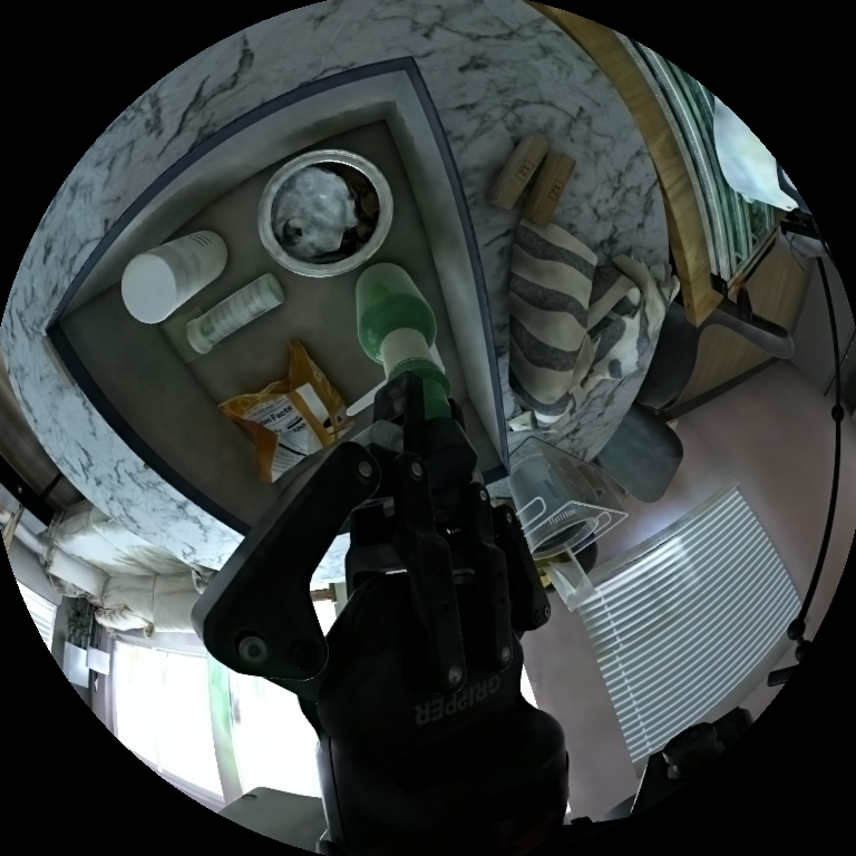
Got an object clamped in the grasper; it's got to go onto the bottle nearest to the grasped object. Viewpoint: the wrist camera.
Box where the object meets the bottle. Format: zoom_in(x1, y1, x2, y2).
zoom_in(360, 350, 490, 480)
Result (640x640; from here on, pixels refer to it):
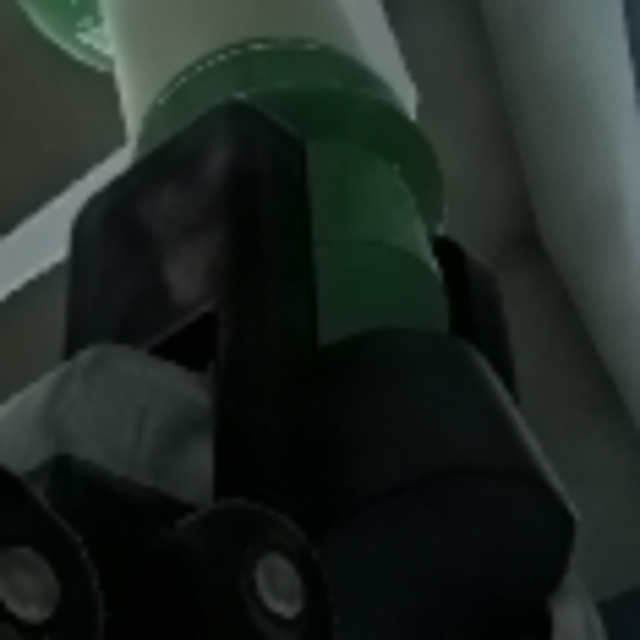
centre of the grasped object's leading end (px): (364, 440)
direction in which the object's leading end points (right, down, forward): [-0.28, -0.65, 0.71]
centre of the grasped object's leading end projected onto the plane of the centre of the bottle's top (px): (337, 359)
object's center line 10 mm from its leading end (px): (406, 535)
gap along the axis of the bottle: 9.3 mm

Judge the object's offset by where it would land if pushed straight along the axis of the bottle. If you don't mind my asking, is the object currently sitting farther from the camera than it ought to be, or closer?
farther

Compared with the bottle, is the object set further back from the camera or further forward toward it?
Further back
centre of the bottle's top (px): (329, 340)
